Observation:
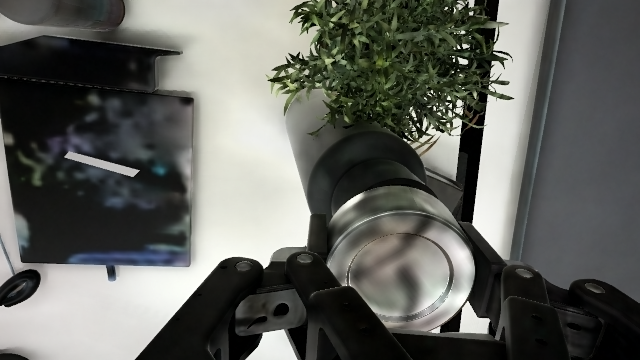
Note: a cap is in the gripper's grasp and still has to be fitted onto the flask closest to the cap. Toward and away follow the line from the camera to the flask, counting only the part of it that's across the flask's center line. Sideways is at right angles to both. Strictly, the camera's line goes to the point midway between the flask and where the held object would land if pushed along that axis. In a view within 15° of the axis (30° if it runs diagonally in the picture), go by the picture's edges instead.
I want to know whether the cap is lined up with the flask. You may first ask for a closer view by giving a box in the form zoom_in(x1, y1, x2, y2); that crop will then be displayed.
zoom_in(260, 120, 500, 360)
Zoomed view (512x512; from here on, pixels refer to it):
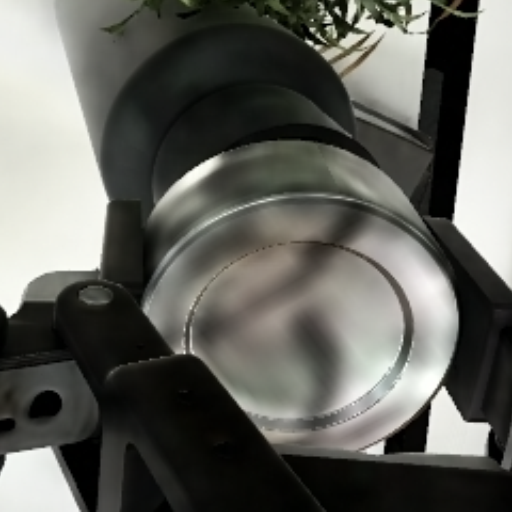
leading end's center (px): (278, 271)
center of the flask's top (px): (285, 229)
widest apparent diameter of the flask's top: 223 px
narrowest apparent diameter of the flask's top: 190 px
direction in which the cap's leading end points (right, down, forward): [0.02, -0.37, 0.93]
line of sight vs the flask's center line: 33°
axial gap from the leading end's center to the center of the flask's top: 17 mm
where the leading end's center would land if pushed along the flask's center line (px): (252, 231)
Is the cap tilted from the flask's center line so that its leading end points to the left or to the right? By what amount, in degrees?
right, 9°
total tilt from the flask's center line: 10°
